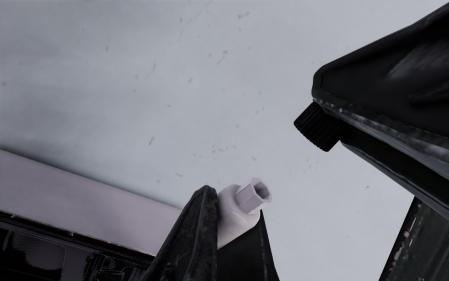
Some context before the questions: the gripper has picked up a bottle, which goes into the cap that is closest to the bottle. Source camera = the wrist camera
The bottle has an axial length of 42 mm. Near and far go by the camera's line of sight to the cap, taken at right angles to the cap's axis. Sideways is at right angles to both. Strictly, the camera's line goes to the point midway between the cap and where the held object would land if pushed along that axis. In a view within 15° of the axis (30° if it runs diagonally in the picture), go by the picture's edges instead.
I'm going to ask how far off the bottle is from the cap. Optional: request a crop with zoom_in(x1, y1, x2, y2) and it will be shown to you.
zoom_in(170, 81, 370, 281)
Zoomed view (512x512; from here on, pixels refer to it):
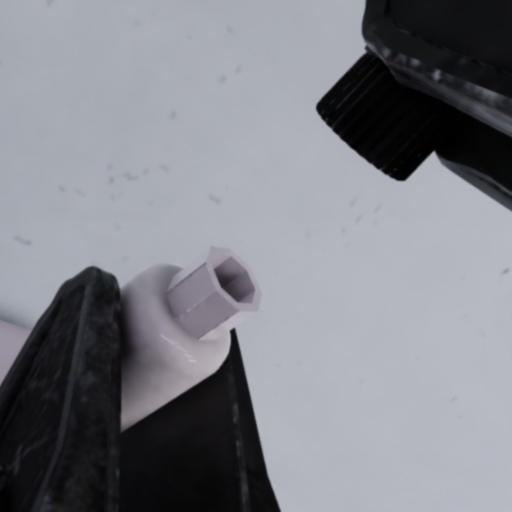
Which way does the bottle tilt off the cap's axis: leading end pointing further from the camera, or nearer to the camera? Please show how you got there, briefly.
Leading end at (234, 278)
20 mm back along its center line: (153, 337)
If it were straight, that would be at (156, 359)
The difference has a component of 10.4 px further from the camera
At about 3.18 px/mm, that's 10.4 / 3.18 = 3.3 mm
Its back end leans asin(3.3 / 20) = 9° that way, so its leading end points nearer to the camera
Answer: Nearer
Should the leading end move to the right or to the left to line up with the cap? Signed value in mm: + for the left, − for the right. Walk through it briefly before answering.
Leading end at (234, 278), cap at (358, 143)
Gap along the axis ≈ 27.7 mm
Pushed straight in, it lands at (360, 145)
Its miss has a component of 3.4 px to the right
Scale that way ≈ 7.34 px/mm
Offset = 3.4 / 7.34 = 0.5 mm
Answer: 0.5
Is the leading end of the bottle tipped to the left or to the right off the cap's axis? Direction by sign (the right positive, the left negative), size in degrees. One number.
8
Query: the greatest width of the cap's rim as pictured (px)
99
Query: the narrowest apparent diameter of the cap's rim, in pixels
13
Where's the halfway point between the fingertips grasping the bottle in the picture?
(116, 309)
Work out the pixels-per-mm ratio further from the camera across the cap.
1.0
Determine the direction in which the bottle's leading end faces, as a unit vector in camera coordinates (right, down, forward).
[0.61, -0.60, -0.52]
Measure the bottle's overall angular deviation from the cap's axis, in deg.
13
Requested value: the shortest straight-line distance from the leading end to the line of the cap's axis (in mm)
0.5
